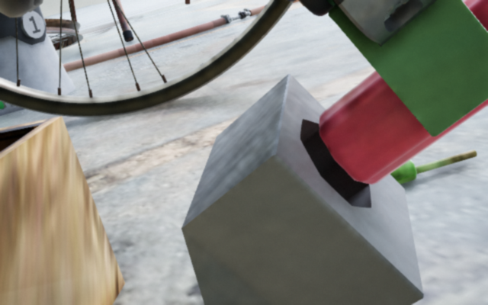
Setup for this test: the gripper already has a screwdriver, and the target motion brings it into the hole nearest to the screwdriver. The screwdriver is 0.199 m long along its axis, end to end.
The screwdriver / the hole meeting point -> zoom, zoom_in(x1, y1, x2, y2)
zoom_in(240, 50, 420, 230)
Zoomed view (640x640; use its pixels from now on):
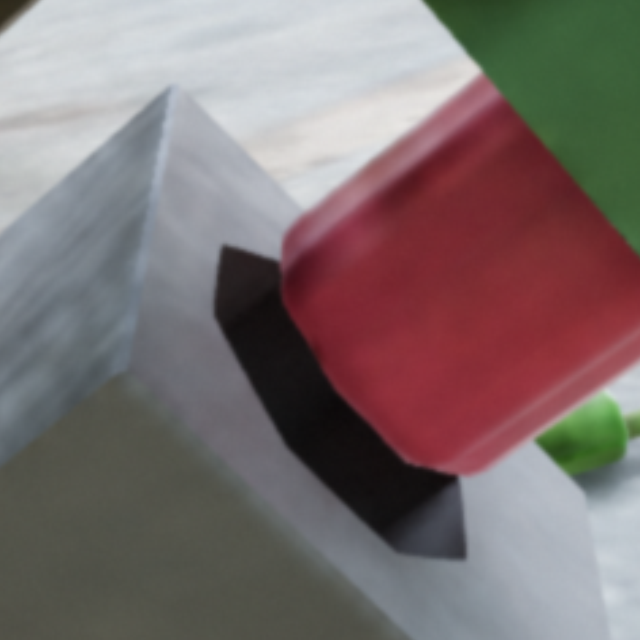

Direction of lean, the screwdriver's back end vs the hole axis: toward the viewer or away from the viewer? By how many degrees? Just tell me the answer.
3.7 degrees away

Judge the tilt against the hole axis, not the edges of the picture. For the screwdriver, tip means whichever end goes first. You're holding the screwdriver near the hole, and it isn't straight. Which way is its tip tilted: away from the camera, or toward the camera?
toward

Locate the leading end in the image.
[359, 368]

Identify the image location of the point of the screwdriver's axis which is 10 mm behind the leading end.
[463, 290]

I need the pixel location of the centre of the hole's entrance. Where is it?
[343, 400]

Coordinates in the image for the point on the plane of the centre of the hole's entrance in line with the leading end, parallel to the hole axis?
[339, 382]

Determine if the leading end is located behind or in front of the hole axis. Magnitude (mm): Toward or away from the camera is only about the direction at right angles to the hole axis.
2.0 mm behind

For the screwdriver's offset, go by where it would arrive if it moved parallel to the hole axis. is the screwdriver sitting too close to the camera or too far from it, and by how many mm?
too far from the camera, 2.0 mm

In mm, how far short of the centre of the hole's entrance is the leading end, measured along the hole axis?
1.9 mm
